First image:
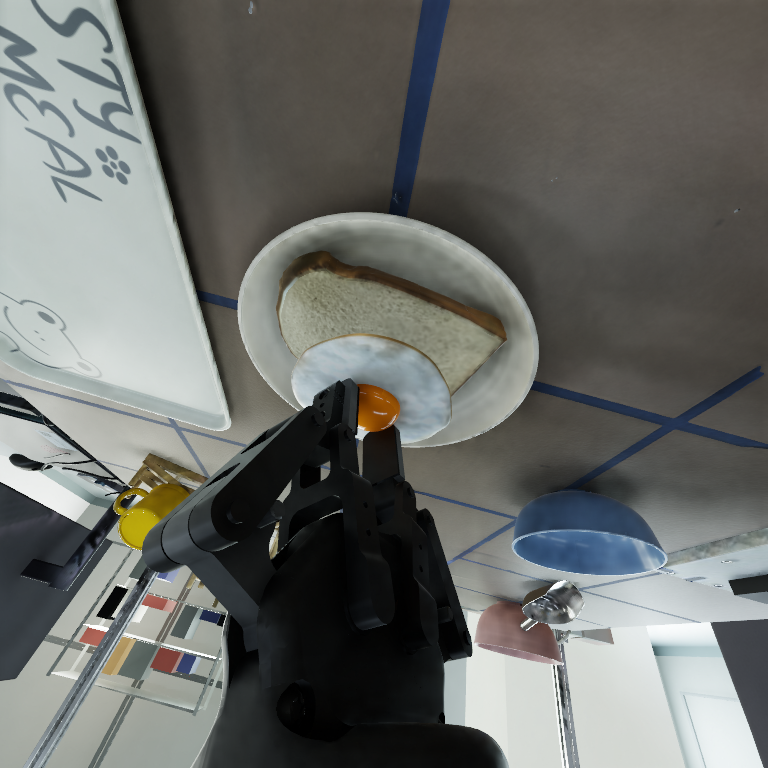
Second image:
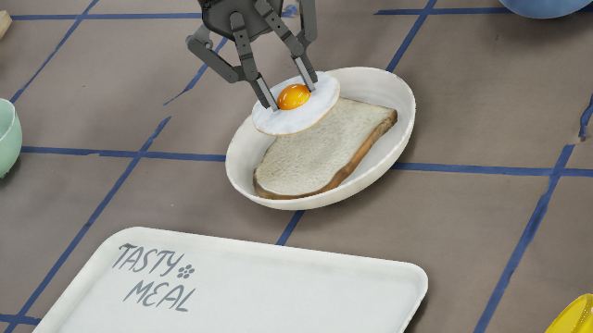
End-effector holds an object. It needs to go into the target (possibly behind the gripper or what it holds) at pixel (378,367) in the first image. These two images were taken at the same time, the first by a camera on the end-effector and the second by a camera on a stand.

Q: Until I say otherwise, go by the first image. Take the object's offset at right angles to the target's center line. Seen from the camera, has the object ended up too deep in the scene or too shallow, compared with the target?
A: Too shallow

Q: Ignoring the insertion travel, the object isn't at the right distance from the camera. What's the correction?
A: Move it farther from the camera.

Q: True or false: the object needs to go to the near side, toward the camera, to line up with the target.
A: False
